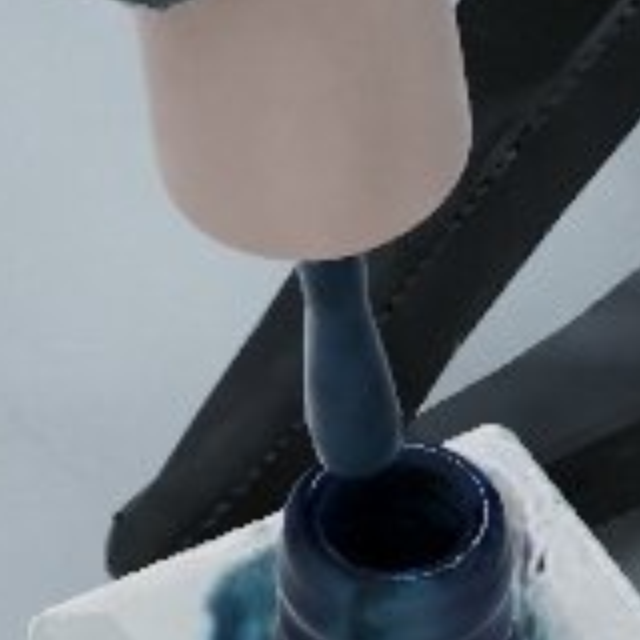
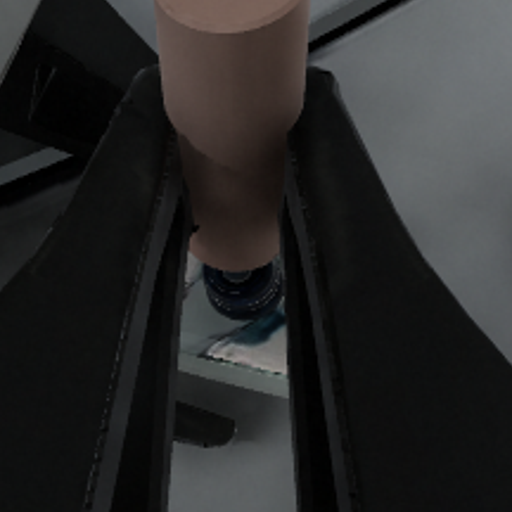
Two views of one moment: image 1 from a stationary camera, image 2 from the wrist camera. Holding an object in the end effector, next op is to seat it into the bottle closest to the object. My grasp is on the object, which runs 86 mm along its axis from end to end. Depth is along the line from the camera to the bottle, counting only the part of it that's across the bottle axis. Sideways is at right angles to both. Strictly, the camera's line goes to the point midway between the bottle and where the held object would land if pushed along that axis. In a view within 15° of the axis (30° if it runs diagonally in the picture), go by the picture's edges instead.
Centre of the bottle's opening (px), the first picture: [393, 509]
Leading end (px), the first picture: [360, 456]
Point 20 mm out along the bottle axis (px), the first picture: [387, 236]
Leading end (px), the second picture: [236, 272]
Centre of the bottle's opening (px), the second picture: [236, 265]
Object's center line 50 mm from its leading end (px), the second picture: [234, 146]
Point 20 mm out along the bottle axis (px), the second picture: [220, 226]
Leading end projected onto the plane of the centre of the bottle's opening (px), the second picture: [239, 276]
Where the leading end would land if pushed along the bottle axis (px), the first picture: [361, 493]
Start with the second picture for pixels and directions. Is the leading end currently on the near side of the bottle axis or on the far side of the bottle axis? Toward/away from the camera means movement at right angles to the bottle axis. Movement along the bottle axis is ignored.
Near side
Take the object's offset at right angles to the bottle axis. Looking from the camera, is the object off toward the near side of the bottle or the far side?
Near side
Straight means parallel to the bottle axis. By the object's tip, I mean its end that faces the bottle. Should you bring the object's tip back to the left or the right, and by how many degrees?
The right, 6.1°
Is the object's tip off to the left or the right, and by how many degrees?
The left, 6.1°
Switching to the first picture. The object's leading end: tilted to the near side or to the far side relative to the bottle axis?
Far side
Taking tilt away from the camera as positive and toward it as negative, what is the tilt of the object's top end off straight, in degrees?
-4.7°
